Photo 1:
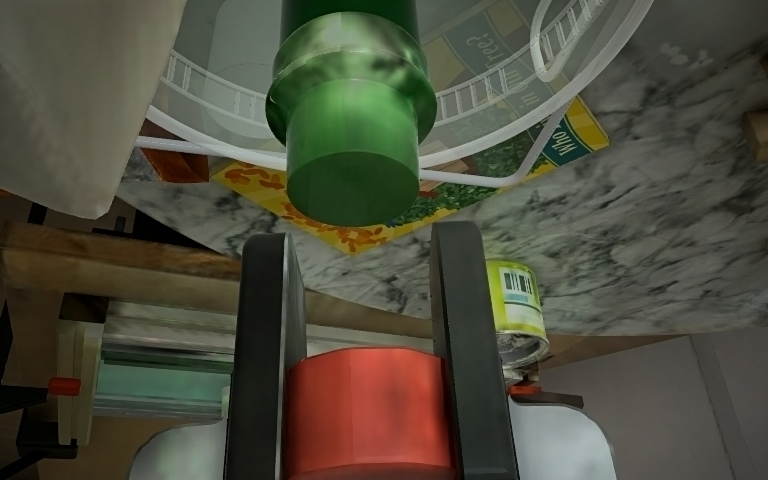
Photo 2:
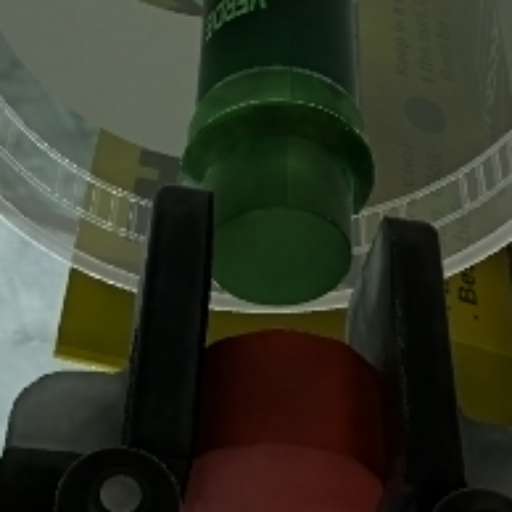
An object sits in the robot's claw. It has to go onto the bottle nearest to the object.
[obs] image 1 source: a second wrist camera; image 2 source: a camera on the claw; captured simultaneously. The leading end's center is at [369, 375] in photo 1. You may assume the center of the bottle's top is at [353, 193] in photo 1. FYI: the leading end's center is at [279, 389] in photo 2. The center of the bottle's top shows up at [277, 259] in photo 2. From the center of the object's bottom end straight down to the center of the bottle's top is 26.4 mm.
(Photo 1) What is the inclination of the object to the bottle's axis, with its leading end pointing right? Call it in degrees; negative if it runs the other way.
0
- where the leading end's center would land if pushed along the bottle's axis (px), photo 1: [363, 218]
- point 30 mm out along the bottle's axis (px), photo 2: [275, 453]
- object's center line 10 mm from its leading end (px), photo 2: [279, 465]
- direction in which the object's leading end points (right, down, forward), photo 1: [-0.04, -0.86, 0.51]

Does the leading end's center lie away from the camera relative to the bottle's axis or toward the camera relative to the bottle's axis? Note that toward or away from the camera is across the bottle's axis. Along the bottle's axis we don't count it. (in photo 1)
away

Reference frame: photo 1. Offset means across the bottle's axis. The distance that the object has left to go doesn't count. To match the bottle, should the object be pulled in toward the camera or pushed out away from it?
Pulled in
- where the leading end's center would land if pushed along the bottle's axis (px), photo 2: [280, 221]
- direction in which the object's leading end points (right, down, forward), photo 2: [0.01, -0.66, 0.75]
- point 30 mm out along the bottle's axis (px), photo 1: [359, 384]
